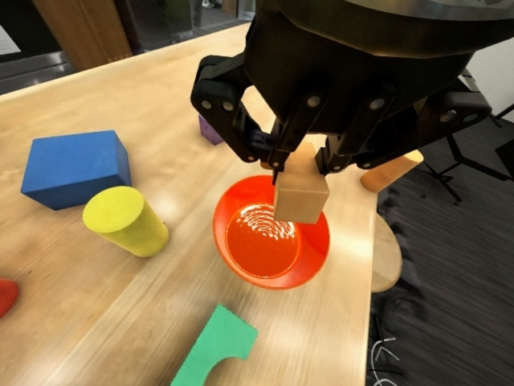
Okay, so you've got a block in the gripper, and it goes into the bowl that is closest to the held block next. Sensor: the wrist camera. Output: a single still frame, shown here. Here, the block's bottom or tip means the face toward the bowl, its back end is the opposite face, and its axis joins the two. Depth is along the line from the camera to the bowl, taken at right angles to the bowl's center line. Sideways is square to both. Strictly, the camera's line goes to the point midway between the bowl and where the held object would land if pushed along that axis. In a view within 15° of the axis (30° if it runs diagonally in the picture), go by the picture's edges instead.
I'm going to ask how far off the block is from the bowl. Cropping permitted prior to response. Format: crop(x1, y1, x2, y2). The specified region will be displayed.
crop(120, 30, 390, 300)
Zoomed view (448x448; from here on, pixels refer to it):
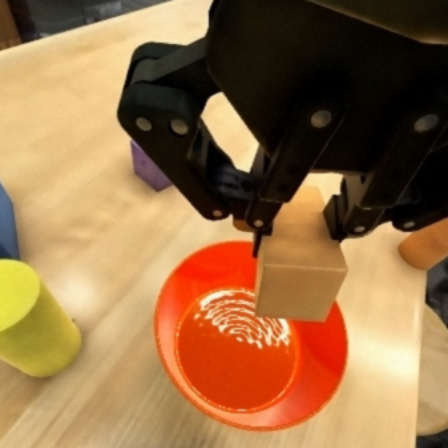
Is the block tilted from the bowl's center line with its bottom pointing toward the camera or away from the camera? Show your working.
Bottom at (283, 270)
30 mm back along its center line: (292, 232)
If it were straight, that would be at (302, 241)
The difference has a component of 3.9 px away from the camera
At about 1.29 px/mm, that's 3.9 / 1.29 = 3.0 mm
Its back end leans asin(3.0 / 30) = 6° that way, so its bottom points toward the camera
Answer: Toward
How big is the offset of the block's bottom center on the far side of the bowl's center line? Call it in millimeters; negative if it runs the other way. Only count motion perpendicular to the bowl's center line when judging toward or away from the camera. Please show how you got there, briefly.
Bottom at (283, 270), bowl at (255, 318)
Gap along the axis ≈ 13.5 mm
Pushed straight in, it lands at (276, 281)
Its miss has a component of 41.7 px away from the camera
Scale that way ≈ 1.31 px/mm
Offset = 41.7 / 1.31 = 31.8 mm
Answer: 31.8
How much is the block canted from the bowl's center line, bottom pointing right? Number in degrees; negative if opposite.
13
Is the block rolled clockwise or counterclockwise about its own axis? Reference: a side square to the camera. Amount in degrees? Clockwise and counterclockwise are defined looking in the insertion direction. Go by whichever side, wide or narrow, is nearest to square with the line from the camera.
Counterclockwise, 14 deg
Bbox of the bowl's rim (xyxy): [157, 242, 345, 426]
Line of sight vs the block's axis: 47 deg
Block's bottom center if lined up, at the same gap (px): (261, 308)
